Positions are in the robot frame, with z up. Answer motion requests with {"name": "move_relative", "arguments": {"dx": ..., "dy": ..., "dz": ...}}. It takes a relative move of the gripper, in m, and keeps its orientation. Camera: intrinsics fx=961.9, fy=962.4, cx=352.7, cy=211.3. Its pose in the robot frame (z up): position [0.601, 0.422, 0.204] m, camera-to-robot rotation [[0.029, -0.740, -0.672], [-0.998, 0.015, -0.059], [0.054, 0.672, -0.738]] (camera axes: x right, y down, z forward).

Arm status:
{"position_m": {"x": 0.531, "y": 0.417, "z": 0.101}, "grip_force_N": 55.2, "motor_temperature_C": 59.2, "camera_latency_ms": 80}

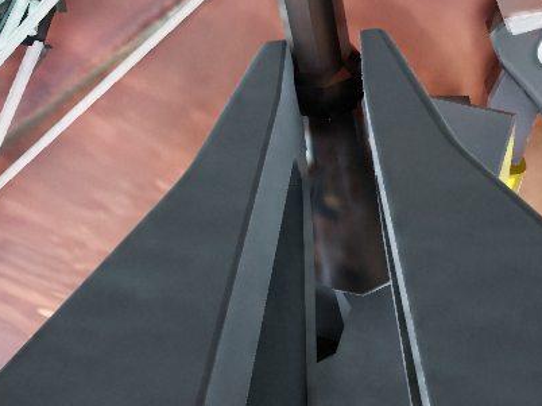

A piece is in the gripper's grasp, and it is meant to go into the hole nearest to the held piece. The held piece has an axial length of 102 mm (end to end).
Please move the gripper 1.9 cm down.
{"name": "move_relative", "arguments": {"dx": 0.000, "dy": 0.000, "dz": -0.019}}
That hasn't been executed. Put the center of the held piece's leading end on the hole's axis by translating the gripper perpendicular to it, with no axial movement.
{"name": "move_relative", "arguments": {"dx": -0.003, "dy": 0.013, "dz": 0.004}}
